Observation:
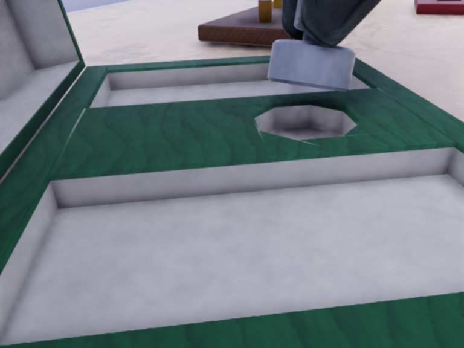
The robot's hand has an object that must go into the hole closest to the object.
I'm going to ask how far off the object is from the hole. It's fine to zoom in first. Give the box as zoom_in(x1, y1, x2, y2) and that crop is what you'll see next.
zoom_in(200, 0, 420, 220)
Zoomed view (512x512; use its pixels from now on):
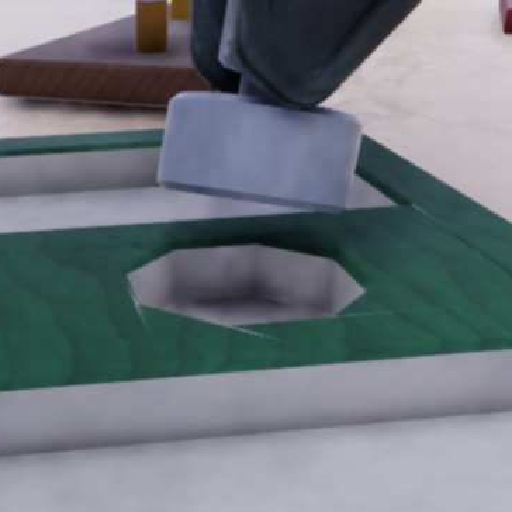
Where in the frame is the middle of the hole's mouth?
(243, 275)
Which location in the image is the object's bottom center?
(249, 201)
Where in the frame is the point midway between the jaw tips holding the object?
(188, 29)
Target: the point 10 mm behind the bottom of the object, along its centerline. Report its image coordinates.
(262, 126)
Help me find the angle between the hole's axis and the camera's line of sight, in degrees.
69 deg
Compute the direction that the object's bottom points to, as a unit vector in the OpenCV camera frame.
[-0.14, 0.96, 0.22]
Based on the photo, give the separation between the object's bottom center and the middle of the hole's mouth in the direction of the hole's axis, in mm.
7 mm
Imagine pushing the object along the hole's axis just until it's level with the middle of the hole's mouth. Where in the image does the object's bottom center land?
(247, 247)
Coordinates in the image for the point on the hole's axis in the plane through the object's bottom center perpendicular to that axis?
(245, 226)
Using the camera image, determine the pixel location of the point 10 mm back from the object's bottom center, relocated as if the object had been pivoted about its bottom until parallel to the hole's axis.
(253, 127)
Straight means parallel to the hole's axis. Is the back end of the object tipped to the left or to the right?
right
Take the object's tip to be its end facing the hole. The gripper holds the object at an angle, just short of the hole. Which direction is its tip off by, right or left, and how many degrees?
Left, 7 degrees
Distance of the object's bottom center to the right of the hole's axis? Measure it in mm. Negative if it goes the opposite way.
0
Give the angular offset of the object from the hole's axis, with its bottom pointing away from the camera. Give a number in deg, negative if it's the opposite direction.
-17
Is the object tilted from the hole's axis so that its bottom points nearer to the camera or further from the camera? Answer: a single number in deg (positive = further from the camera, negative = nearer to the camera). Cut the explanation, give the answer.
-17
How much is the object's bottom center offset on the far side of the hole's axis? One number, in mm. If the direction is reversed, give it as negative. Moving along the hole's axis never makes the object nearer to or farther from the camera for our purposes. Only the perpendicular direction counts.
11
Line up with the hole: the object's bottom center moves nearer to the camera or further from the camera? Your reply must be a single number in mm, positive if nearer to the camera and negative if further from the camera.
11
